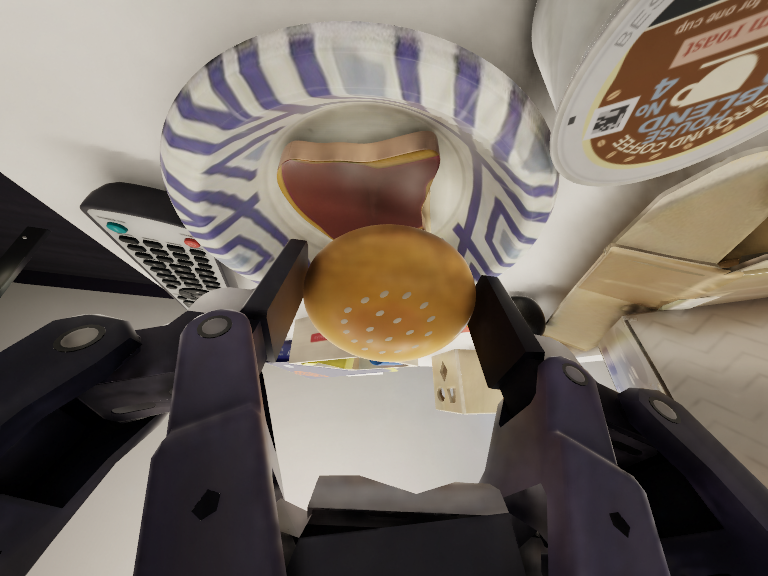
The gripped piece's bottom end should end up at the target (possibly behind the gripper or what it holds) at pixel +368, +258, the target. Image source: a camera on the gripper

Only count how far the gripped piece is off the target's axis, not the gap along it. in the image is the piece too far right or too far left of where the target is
too far right

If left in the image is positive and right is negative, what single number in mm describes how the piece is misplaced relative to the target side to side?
-9 mm

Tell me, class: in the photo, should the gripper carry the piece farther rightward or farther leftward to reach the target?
It should carry it farther leftward.

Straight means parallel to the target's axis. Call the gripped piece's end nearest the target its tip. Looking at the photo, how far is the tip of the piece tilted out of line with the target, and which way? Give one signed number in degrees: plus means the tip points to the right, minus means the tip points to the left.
2°

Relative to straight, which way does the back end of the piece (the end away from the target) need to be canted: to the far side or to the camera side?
Far side

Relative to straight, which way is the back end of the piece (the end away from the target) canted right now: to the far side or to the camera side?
Camera side

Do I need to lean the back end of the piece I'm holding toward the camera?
No.
